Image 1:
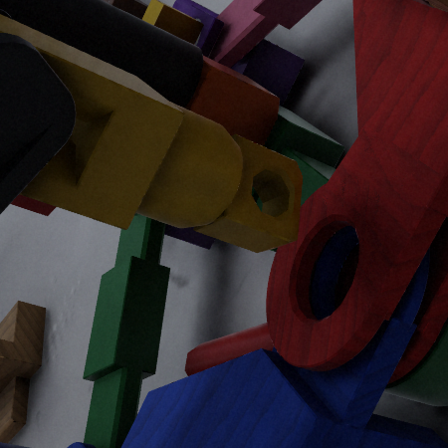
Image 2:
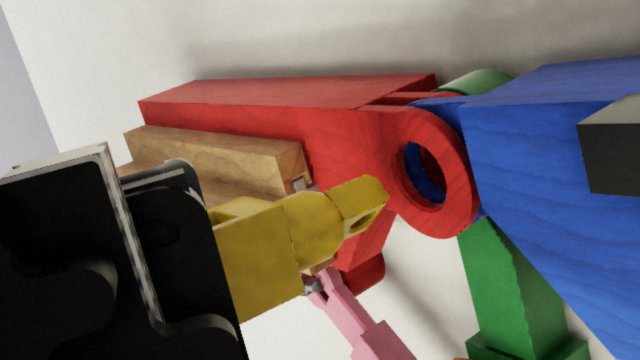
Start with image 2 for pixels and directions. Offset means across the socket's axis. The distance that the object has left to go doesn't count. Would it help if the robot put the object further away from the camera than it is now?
No

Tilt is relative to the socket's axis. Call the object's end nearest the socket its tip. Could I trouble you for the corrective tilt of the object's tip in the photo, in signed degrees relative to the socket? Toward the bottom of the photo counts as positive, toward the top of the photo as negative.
-4.3°

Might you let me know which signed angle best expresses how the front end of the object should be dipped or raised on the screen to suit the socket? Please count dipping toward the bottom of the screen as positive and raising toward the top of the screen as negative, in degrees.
-4.3°

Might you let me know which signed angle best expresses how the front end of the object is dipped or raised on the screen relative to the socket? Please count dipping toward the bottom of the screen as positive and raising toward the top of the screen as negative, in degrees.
+4.3°
